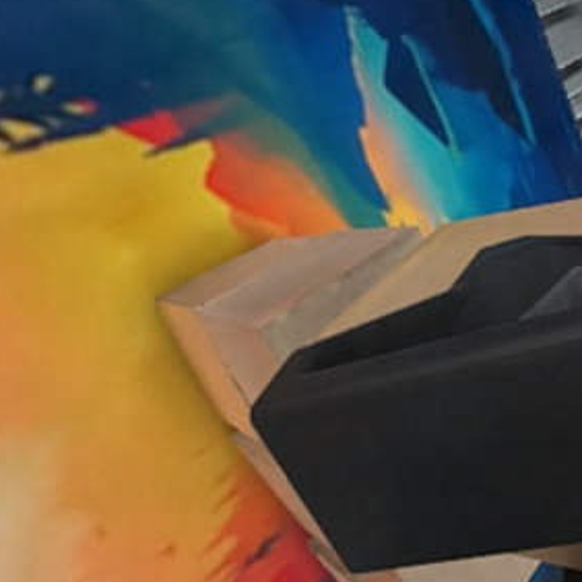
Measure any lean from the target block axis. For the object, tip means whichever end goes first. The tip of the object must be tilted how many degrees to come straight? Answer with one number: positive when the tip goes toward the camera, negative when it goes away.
-10°
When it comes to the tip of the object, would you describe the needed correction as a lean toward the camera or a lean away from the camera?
Away
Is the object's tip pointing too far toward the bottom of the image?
Yes
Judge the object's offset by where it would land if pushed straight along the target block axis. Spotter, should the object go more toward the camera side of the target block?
No
